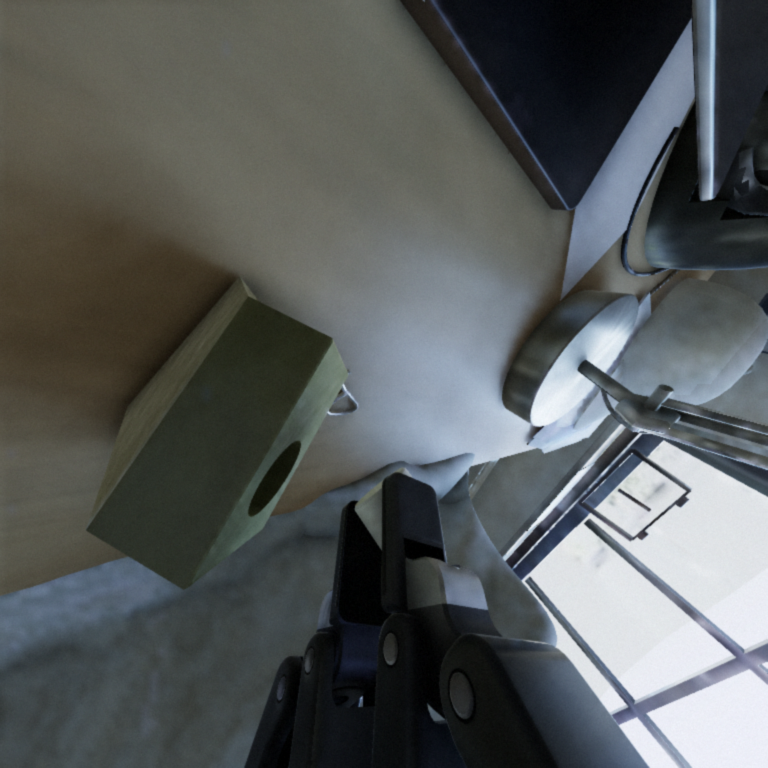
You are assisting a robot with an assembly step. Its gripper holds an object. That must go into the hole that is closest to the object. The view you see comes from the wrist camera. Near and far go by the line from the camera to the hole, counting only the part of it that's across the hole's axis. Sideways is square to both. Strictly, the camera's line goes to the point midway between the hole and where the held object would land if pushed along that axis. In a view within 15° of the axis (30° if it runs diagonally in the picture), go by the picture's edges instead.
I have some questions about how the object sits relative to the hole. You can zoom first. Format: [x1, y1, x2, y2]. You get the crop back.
[190, 310, 460, 580]
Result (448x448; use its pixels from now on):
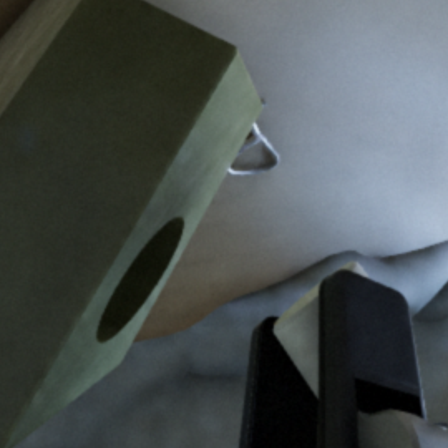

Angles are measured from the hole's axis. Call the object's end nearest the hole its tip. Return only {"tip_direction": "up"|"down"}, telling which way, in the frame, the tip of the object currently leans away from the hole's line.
{"tip_direction": "up"}

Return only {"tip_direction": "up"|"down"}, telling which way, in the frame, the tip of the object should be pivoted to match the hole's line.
{"tip_direction": "down"}

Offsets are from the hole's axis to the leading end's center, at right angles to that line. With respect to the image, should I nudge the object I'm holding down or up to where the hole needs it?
down

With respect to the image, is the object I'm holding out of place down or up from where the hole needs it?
up

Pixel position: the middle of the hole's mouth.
(145,276)

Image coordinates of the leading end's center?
(314,292)

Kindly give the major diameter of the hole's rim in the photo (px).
150 px

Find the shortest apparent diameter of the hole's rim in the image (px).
33 px

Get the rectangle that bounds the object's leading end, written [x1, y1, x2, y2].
[271, 258, 355, 328]

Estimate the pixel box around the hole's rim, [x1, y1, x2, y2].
[96, 216, 183, 342]

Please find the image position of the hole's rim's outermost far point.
(159,279)

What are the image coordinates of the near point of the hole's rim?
(125,272)

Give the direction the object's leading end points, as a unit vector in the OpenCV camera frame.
[-0.60, -0.77, 0.20]

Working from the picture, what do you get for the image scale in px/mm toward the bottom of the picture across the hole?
4.6

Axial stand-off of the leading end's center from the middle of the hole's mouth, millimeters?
38.3 mm

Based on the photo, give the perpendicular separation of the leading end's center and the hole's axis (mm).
15.1 mm
